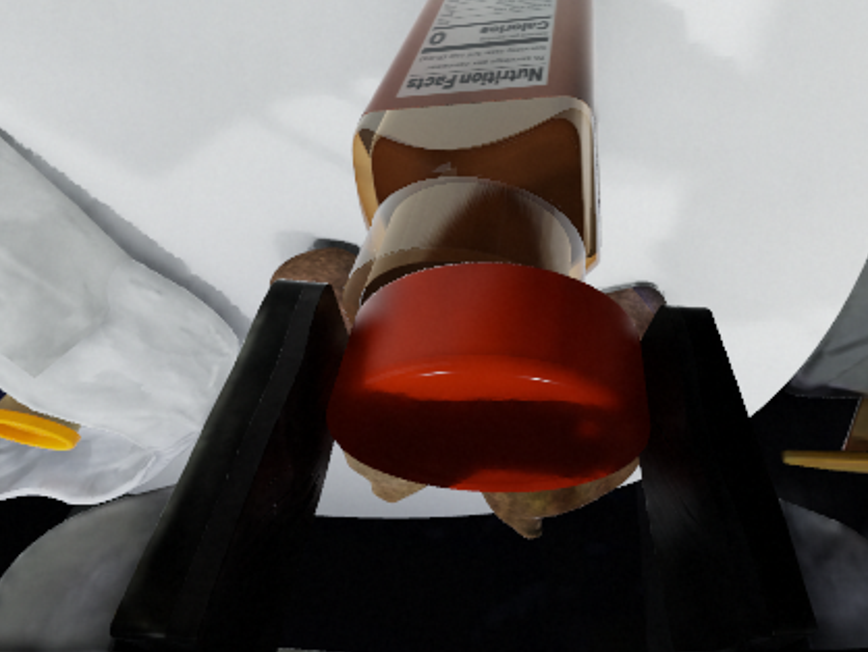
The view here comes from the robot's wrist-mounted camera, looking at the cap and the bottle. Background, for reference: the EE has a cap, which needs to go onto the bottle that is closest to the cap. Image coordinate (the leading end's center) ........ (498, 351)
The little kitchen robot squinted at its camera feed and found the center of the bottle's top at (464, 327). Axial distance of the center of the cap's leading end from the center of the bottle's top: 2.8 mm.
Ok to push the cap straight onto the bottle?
Not yet. Swing the cap's back end 3° left, pivoting on its leading end. Move the cap 6 mm left and 1 mm to the near side. Then slide it straight on.
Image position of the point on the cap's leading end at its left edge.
(353, 338)
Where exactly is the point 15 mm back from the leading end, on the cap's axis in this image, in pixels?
(492, 448)
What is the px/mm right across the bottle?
6.3
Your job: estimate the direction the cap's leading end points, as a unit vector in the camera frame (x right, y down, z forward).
[0.01, -0.74, 0.67]
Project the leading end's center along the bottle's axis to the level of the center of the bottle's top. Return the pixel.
(500, 336)
